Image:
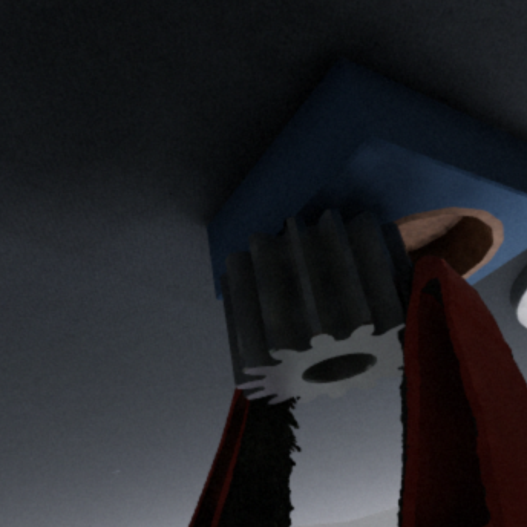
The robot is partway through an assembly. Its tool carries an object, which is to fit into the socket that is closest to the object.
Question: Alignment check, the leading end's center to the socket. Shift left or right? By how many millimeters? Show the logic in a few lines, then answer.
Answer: Leading end at [313, 263], socket at [414, 263]
Gap along the axis ≈ 4.7 mm
Pushed straight in, it lands at [308, 246]
Its miss has a component of 95.6 px left
Scale that way ≈ 4.02 px/mm
Offset = 95.6 / 4.02 = 23.8 mm
=> right, 23.8 mm
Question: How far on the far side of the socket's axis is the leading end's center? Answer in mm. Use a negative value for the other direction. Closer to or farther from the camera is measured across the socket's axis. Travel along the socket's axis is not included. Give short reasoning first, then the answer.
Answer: Leading end at [313, 263], socket at [414, 263]
Gap along the axis ≈ 4.7 mm
Pushed straight in, it lands at [308, 246]
Its miss has a component of 47.3 px toward the camera
Scale that way ≈ 1.93 px/mm
Offset = 47.3 / 1.93 = 24.5 mm
=> -24.5
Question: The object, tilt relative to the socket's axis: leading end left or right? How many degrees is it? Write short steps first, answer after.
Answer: Leading end at [313, 263]
20 mm back along its center line: [333, 345]
If it were straight, that would be at [333, 344]
The difference has a component of 0.1 px left
At about 4.77 px/mm, that's 0.1 / 4.77 = 0.0 mm
Its back end leans asin(0.0 / 20) = 0° that way
=> 0 degrees
